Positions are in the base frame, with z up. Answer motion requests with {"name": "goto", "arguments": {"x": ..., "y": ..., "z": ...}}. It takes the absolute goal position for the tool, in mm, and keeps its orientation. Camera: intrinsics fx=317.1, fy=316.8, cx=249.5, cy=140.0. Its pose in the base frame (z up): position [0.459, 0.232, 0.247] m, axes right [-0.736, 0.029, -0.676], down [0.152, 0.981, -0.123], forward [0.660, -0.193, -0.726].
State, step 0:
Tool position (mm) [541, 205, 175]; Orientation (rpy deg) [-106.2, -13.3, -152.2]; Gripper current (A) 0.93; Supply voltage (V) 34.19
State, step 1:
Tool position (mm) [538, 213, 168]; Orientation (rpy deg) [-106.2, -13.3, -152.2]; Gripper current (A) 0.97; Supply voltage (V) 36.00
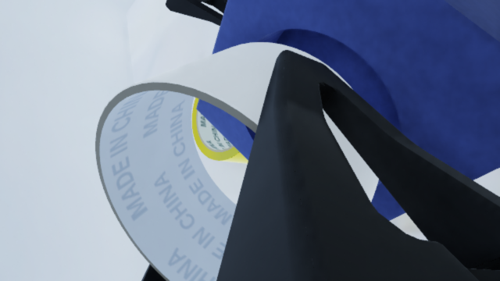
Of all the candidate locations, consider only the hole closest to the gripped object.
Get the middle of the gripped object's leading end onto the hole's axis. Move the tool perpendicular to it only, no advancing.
{"name": "goto", "arguments": {"x": 542, "y": 215, "z": 166}}
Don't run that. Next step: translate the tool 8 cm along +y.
{"name": "goto", "arguments": {"x": 538, "y": 293, "z": 168}}
